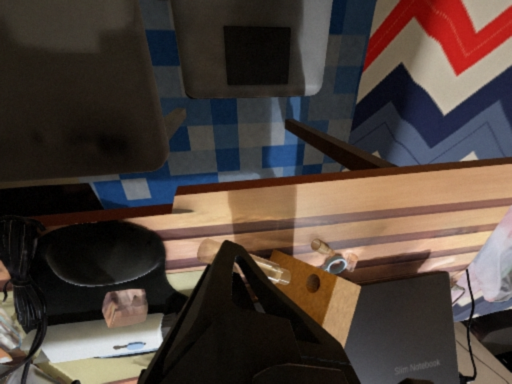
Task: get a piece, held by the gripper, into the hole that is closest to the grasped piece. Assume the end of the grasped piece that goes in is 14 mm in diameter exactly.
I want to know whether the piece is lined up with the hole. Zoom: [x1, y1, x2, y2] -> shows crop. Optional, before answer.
[250, 240, 350, 340]
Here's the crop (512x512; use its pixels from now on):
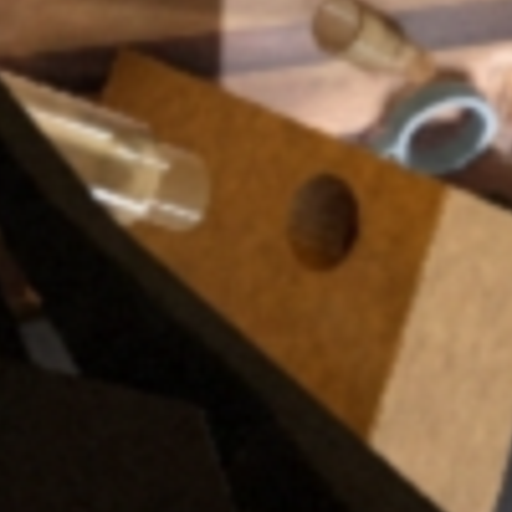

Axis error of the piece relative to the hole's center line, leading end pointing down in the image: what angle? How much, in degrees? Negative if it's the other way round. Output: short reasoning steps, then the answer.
Leading end at [184, 192]
20 mm back along its center line: [77, 154]
If it were straight, that would be at [76, 151]
The difference has a component of 2.9 px down in the image
At about 7.72 px/mm, that's 2.9 / 7.72 = 0.4 mm
Its rear end leans asin(0.4 / 20) = 1° that way, so its leading end points up in the image
Answer: -1

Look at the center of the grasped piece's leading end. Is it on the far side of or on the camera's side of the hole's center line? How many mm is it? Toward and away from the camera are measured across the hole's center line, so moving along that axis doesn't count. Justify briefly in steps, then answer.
Leading end at [184, 192], hole at [321, 221]
Gap along the axis ≈ 29.8 mm
Pushed straight in, it lands at [324, 245]
Its miss has a component of 8.7 px towards the camera
Scale that way ≈ 5.02 px/mm
Offset = 8.7 / 5.02 = 1.7 mm
Answer: Camera's side, 1.7 mm
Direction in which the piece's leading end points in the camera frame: [0.79, 0.43, 0.43]
